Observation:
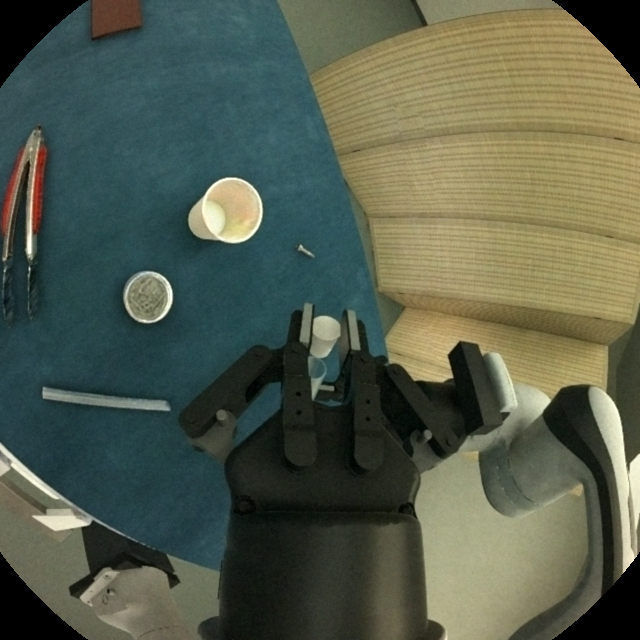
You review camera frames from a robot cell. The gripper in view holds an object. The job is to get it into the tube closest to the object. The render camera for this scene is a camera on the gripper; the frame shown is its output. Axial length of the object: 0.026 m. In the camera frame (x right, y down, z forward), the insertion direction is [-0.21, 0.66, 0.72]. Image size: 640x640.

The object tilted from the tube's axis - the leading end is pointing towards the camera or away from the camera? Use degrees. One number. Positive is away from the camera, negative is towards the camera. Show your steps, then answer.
Leading end at [319, 349]
20 mm back along its center line: [324, 333]
If it were straight, that would be at [325, 332]
The difference has a component of 0.6 px towards the camera
At about 1.11 px/mm, that's 0.6 / 1.11 = 0.5 mm
Its back end leans asin(0.5 / 20) = 1° that way, so its leading end points away from the camera
Answer: 1
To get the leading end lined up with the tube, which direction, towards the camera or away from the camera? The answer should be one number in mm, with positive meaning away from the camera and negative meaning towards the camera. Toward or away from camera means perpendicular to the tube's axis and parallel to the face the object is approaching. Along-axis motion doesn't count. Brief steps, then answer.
Leading end at [319, 349], tube at [313, 367]
Gap along the axis ≈ 15.1 mm
Pushed straight in, it lands at [315, 360]
Its miss has a component of 6.9 px away from the camera
Scale that way ≈ 1.07 px/mm
Offset = 6.9 / 1.07 = 6.4 mm
Answer: -6.4
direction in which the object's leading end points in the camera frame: [-0.18, 0.65, 0.74]
